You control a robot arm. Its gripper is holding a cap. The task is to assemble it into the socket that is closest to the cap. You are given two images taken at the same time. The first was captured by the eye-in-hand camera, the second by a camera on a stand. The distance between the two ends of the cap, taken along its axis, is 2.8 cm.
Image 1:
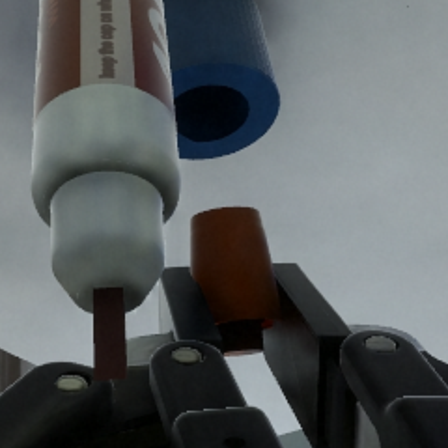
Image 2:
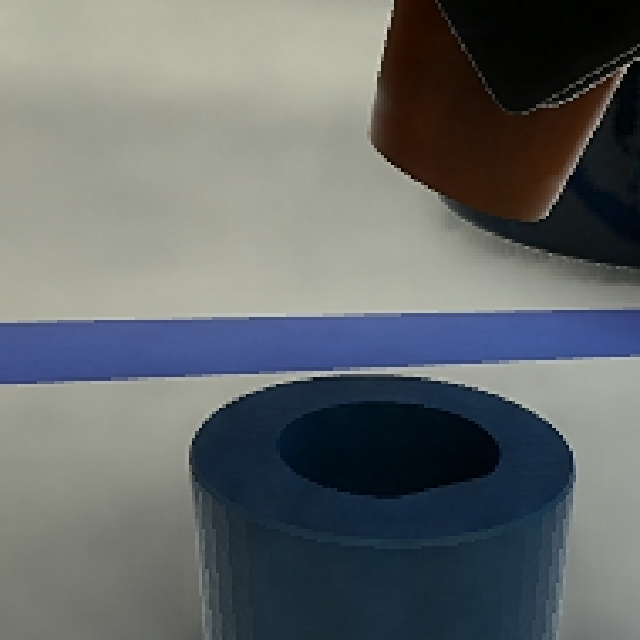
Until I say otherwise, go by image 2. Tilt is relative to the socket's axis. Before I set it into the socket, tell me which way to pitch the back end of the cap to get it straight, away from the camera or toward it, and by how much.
Away from the camera by 5°
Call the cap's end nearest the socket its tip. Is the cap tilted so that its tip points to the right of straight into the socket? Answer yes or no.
no
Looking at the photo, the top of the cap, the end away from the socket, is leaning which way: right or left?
right
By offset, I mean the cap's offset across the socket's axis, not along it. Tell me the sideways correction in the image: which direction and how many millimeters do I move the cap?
Left, 5 mm
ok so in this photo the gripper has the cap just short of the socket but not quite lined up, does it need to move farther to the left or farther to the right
farther to the left
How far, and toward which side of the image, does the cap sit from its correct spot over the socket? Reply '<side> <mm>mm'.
right 5mm
